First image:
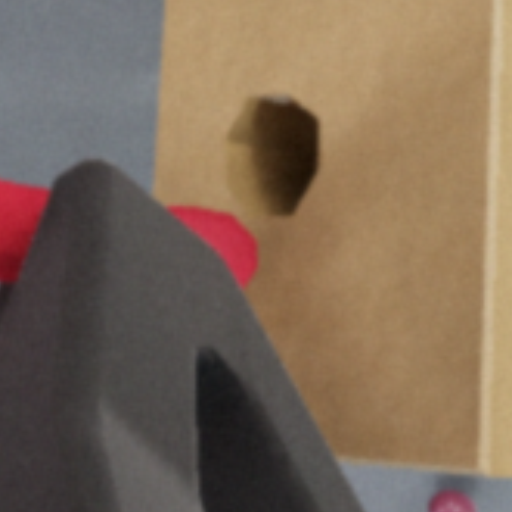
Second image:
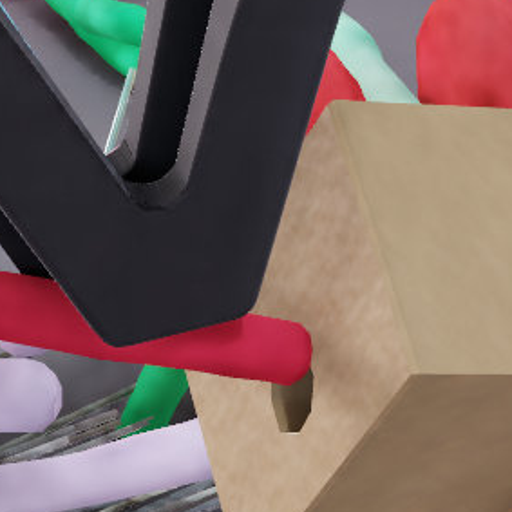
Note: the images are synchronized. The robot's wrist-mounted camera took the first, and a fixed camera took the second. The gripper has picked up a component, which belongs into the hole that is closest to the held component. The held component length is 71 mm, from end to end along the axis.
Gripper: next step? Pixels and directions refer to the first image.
Swing the component's rear end 10 degrees farther from the camera, pivoting on its leading end. Move the component 7.6 mm up in the image. Then guide it straight in.
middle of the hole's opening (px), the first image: (271, 154)
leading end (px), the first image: (235, 256)
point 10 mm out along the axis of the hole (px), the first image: (178, 136)
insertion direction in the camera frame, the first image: [0.71, 0.21, 0.67]
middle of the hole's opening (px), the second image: (291, 387)
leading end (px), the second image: (307, 356)
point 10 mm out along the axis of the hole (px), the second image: (198, 387)
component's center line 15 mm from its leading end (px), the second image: (161, 330)
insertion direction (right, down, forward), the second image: [0.89, 0.05, 0.45]
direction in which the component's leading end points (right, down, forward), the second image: [0.92, 0.20, 0.34]
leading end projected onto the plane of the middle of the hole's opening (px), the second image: (325, 356)
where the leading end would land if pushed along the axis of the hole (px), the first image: (252, 259)
